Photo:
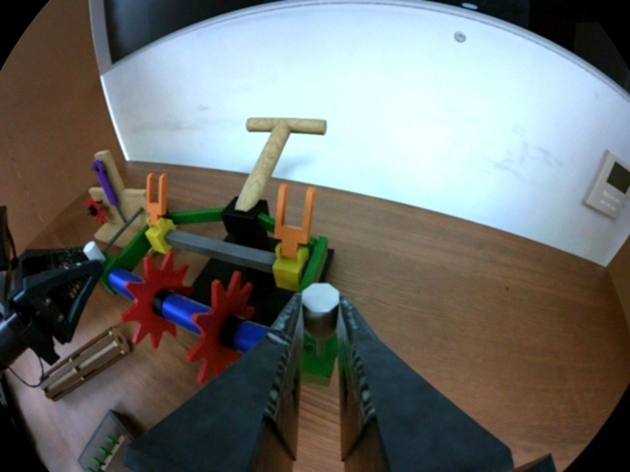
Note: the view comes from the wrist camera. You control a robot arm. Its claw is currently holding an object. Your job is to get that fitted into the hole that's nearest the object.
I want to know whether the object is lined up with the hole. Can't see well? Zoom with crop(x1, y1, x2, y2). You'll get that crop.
crop(260, 290, 360, 390)
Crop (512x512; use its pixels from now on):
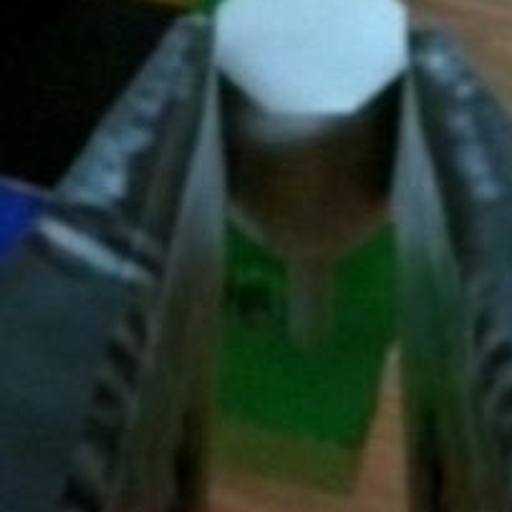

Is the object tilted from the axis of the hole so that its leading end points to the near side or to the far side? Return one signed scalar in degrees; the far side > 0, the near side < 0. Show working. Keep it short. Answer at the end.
If it were straight, the object would be seen about 19° from end-on
It's seen about 25° from end-on
Its top leans 25 - 19 = 6° to the far side, so its leading end points to the near side
Answer: -6

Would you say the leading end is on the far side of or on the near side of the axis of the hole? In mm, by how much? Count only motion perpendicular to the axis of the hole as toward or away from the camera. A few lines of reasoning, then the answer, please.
Leading end at [309, 342], hole at [253, 301]
Gap along the axis ≈ 3.5 mm
Pushed straight in, it lands at [308, 351]
Its miss has a component of 53.0 px to the near side
Scale that way ≈ 8.24 px/mm
Offset = 53.0 / 8.24 = 6.4 mm
Answer: Near side, 6.4 mm
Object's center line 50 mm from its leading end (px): [310, 67]
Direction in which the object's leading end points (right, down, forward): [0.01, 0.80, 0.60]
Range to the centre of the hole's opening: 14.5 cm
